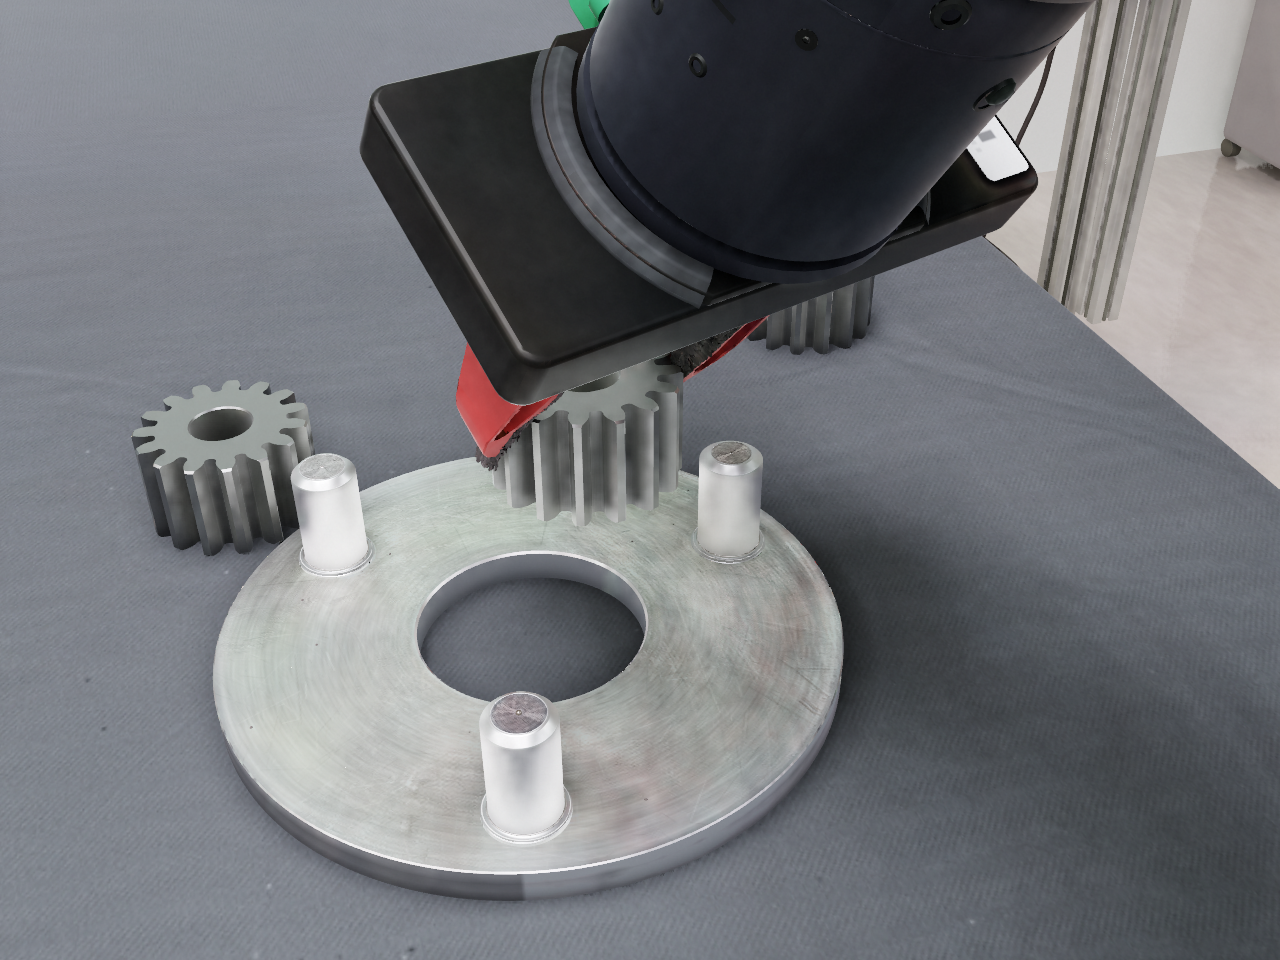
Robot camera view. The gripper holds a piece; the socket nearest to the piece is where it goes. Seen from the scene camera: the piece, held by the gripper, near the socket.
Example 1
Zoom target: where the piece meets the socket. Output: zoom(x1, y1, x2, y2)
zoom(390, 310, 910, 830)
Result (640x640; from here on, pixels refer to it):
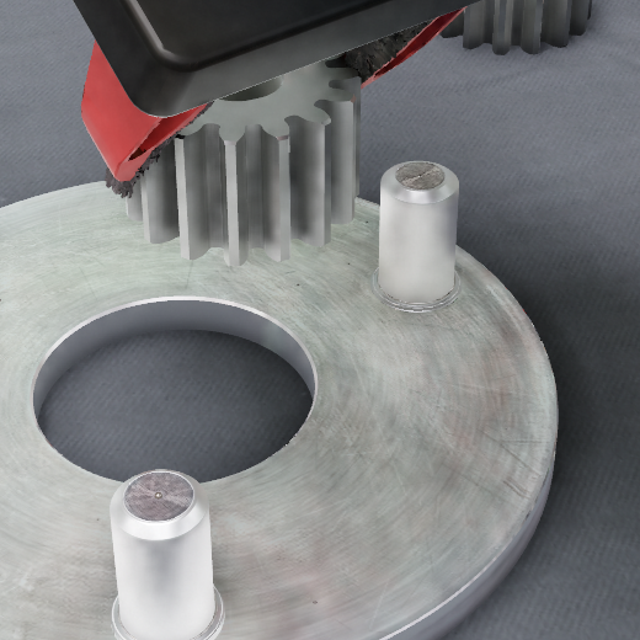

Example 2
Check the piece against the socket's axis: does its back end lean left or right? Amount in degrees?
0°

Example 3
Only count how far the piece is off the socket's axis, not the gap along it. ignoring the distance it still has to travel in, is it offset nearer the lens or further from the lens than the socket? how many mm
further from the lens, 20.5 mm

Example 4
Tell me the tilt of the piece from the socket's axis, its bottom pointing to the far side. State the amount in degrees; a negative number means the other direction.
-1

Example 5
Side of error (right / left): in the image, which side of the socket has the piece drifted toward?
Right

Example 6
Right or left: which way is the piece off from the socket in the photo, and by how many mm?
Right, 13.9 mm
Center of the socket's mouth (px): (174, 384)
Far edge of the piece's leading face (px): (237, 137)
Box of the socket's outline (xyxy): [34, 297, 313, 483]
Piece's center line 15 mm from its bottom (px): (240, 128)
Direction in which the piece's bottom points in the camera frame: [0.00, 0.83, 0.56]
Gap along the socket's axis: 25.8 mm
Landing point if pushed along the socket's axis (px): (246, 309)
